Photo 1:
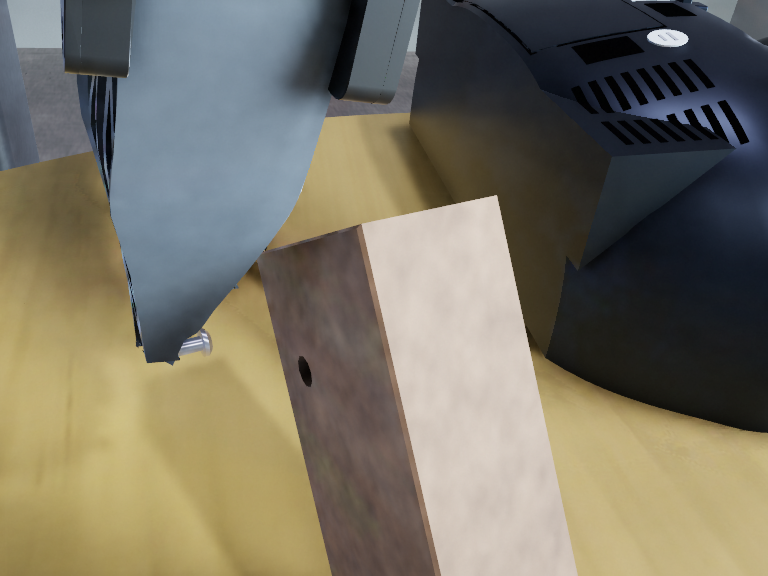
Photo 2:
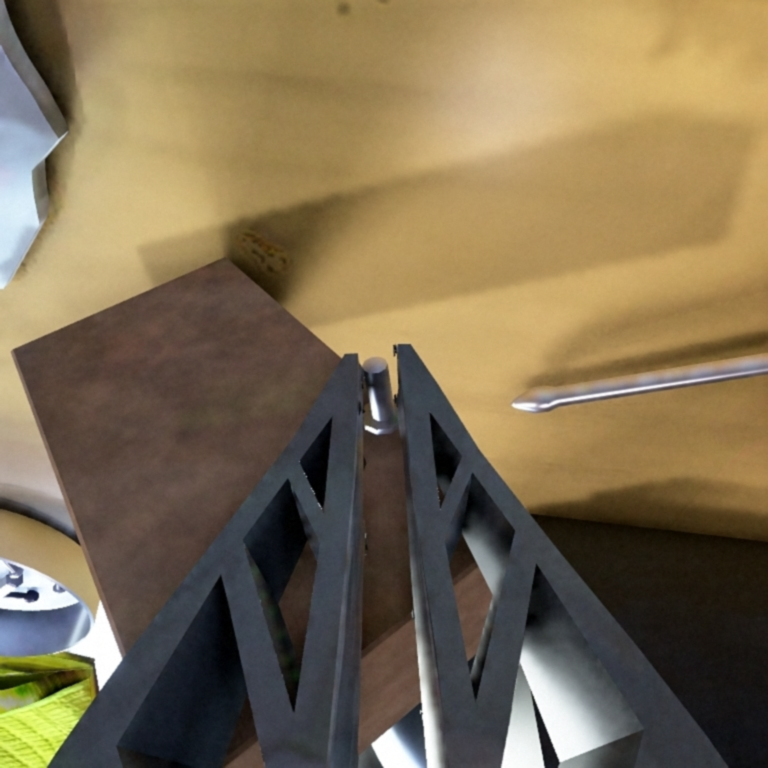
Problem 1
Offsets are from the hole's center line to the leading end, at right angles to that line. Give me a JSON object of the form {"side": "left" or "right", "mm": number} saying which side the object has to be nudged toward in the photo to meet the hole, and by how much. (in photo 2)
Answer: {"side": "left", "mm": 6.3}
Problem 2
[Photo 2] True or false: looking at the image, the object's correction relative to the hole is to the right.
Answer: False
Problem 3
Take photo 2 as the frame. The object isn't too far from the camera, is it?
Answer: No, it isn't.
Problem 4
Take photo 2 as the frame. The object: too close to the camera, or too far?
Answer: Too close
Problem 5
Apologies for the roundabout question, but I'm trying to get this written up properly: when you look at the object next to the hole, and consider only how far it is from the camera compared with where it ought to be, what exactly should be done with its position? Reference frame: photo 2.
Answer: Move it farther from the camera
